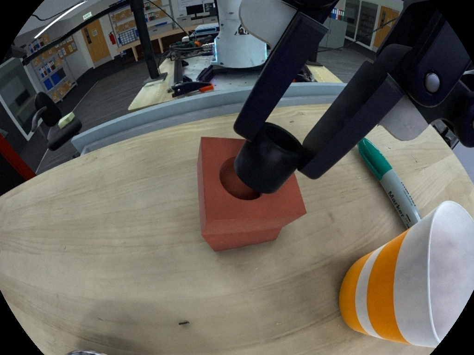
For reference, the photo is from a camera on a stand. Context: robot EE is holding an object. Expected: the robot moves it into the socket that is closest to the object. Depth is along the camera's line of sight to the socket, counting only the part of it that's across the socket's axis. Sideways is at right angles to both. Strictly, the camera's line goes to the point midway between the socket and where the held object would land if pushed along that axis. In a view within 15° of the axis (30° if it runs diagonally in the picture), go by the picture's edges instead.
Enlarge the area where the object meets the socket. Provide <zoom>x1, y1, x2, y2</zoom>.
<zoom>160, 110, 320, 270</zoom>
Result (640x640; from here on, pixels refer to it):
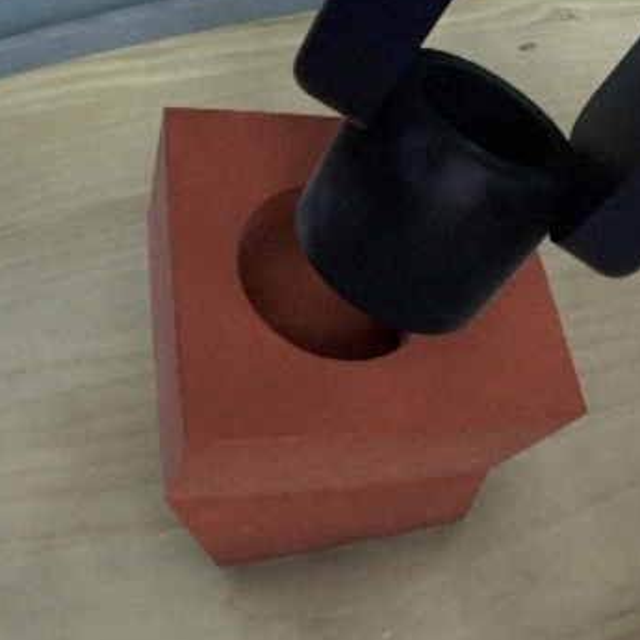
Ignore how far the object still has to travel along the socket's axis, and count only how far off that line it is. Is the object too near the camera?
Yes
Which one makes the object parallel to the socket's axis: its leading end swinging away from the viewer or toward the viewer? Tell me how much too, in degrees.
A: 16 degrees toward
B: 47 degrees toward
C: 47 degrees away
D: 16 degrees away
D
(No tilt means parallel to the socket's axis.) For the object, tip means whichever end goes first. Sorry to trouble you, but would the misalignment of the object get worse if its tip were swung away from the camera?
No
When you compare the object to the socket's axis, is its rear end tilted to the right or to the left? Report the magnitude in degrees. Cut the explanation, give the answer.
Right, 1 degree
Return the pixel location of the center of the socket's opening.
[338, 266]
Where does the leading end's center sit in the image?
[394, 249]
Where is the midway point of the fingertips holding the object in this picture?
[488, 114]
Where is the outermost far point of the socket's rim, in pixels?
[382, 201]
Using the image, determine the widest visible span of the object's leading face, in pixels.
213 px
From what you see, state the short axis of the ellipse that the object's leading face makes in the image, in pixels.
124 px
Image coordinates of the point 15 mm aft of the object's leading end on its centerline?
[476, 131]
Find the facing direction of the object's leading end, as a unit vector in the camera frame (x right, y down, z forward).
[-0.40, 0.65, 0.65]
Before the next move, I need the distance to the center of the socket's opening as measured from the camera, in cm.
8.3 cm
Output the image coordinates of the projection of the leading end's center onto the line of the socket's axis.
[379, 197]
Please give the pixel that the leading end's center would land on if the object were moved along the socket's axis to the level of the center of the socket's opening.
[349, 313]
